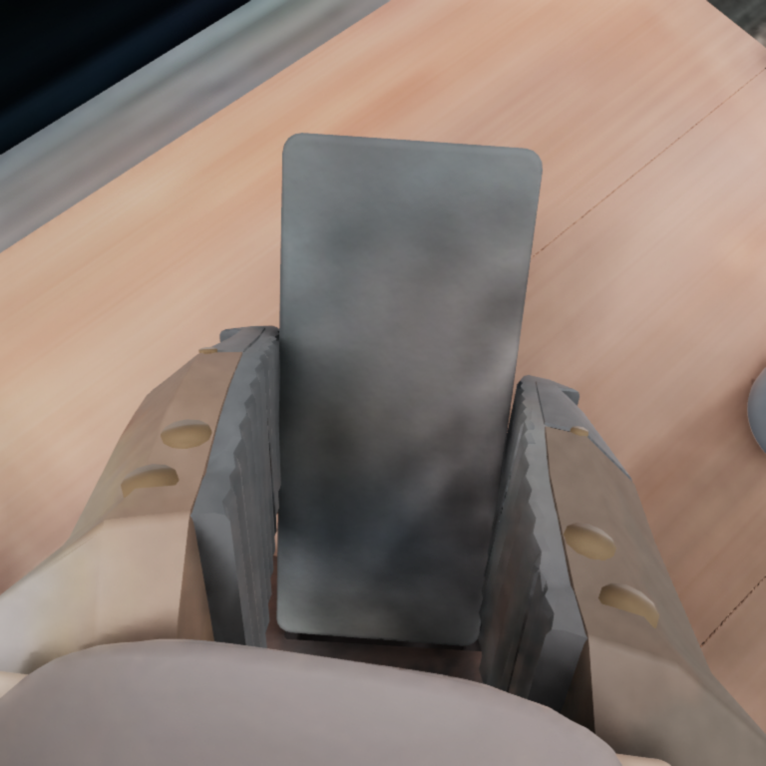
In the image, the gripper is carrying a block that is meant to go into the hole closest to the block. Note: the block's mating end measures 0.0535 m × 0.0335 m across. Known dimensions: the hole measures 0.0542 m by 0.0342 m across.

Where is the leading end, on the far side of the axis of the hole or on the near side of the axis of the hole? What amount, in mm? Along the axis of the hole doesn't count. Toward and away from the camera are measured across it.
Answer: near side, 0.6 mm
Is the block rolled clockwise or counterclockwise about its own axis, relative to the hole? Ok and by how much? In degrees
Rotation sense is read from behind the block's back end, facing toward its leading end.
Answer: clockwise, 1 degree
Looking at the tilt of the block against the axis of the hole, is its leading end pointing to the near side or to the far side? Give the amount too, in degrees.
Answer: far side, 5 degrees
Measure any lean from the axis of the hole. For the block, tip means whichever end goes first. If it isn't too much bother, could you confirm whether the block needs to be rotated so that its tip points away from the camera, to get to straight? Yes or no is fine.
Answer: No
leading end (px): (379, 601)
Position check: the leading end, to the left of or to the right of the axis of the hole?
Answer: left
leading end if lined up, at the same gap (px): (387, 600)
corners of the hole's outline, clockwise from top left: (300, 570), (472, 581), (489, 652), (283, 638)
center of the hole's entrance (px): (386, 607)
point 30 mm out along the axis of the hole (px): (393, 511)
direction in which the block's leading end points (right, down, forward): [-0.07, 0.95, 0.31]
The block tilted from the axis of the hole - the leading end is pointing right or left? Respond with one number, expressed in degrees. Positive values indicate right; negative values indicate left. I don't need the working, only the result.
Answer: 0
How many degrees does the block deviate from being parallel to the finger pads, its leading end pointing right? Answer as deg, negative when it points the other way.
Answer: 1
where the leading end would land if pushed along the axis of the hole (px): (378, 608)
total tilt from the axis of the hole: 5 degrees
